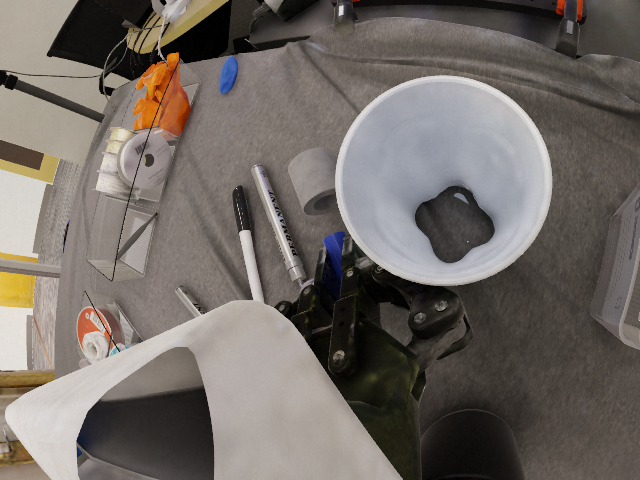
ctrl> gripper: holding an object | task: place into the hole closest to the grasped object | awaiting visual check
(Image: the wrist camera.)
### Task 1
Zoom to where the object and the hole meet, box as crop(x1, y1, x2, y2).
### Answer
crop(260, 180, 370, 290)
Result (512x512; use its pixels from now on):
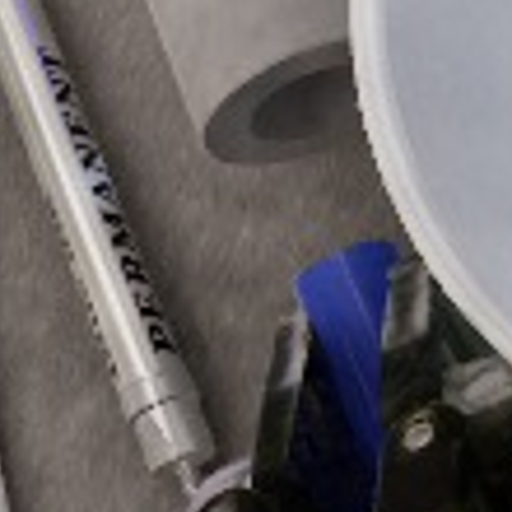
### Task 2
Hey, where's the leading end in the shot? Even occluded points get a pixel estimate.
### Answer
[341, 260]
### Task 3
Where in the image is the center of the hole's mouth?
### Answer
[316, 104]
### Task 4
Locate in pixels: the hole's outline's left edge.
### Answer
[250, 131]
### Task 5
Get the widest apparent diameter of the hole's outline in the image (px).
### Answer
142 px
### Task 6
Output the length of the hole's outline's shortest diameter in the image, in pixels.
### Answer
59 px
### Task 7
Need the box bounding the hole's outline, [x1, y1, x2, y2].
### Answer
[249, 64, 381, 141]
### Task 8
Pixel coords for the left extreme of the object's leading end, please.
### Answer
[290, 281]
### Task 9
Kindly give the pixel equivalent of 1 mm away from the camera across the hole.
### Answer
2.7
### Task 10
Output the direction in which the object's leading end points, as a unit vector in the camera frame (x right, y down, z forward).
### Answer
[-0.36, -0.91, 0.22]
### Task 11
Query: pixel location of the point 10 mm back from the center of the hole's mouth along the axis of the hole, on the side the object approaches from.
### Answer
[339, 159]
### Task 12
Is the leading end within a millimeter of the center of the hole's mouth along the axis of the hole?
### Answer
no
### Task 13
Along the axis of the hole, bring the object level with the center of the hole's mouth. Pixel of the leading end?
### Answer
[288, 128]
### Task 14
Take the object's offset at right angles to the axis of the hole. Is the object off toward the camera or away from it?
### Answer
away
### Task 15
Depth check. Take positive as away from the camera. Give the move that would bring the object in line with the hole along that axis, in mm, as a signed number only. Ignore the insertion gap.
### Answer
-4
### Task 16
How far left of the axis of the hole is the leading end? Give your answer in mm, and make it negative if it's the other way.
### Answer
5
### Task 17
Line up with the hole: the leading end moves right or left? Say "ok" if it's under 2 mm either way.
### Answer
right
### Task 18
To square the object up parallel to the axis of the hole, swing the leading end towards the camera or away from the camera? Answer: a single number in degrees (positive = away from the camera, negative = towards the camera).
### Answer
6.3
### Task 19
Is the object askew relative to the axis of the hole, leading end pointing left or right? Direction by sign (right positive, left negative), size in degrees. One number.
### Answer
-0.1
